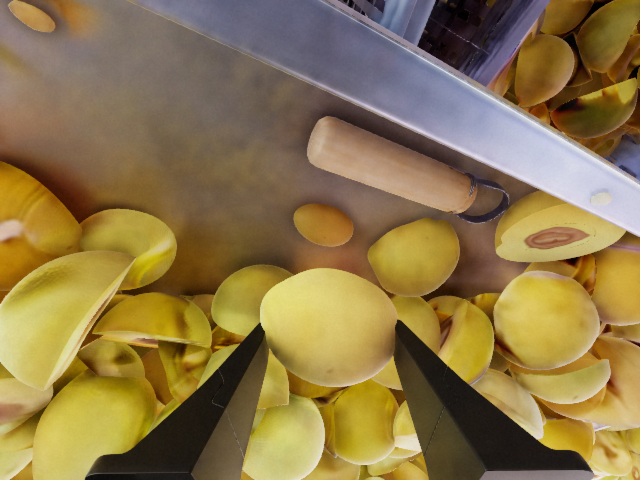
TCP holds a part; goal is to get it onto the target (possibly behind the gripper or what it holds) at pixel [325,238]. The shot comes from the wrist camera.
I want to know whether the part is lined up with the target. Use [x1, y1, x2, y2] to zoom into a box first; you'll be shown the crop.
[230, 180, 490, 440]
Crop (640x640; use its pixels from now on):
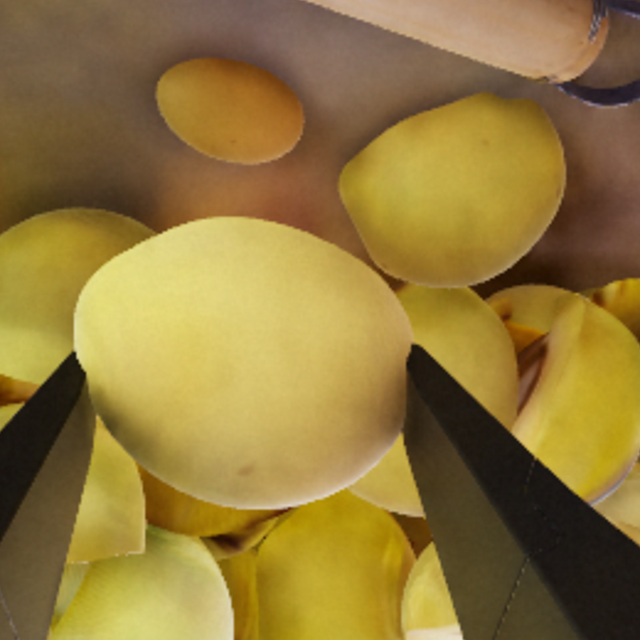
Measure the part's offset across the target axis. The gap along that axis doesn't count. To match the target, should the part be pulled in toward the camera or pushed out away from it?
Pulled in
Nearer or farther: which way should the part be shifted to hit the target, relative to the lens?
Nearer
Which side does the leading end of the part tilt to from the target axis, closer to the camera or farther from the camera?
Farther
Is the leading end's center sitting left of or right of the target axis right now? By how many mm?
4.7 mm left
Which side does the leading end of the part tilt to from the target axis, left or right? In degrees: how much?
2.8 deg right
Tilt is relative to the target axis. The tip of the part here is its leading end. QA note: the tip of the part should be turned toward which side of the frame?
Left
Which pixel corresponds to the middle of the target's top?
[236, 143]
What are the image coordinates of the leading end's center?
[246, 347]
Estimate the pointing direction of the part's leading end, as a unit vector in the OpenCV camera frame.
[-0.03, -0.51, 0.86]
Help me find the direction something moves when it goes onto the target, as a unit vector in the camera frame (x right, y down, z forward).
[-0.11, -0.71, 0.70]
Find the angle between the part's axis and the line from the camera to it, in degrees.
45.4
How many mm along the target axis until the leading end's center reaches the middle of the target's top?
53.3 mm
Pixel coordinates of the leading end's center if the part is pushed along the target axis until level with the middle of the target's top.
[219, 157]
